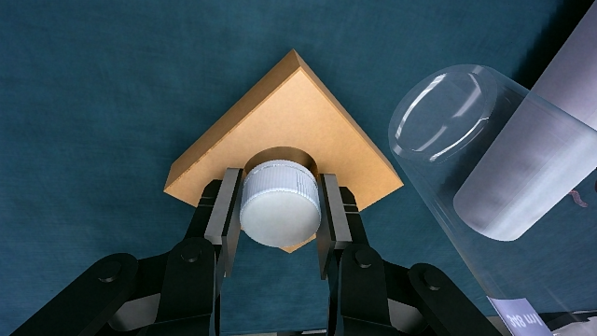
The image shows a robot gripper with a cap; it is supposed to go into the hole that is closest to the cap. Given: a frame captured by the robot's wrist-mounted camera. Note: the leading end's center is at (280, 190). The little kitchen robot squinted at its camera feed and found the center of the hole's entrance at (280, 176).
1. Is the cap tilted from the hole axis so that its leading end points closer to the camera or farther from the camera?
farther
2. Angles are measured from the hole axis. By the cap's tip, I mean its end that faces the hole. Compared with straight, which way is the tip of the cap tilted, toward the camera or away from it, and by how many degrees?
Away from the camera, 7.7°
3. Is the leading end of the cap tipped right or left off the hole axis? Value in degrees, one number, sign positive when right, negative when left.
6.3
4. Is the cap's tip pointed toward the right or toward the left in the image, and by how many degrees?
Toward the right, 6.3°
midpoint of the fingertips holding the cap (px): (280, 196)
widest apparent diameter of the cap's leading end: 74 px
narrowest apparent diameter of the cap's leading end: 58 px
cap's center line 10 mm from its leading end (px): (279, 206)
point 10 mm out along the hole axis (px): (283, 193)
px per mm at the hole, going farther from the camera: 1.6
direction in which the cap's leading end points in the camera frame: [-0.03, -0.56, 0.83]
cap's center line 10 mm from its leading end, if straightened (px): (283, 208)
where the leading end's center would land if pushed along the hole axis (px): (279, 180)
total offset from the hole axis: 2 mm
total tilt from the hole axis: 9.9 degrees
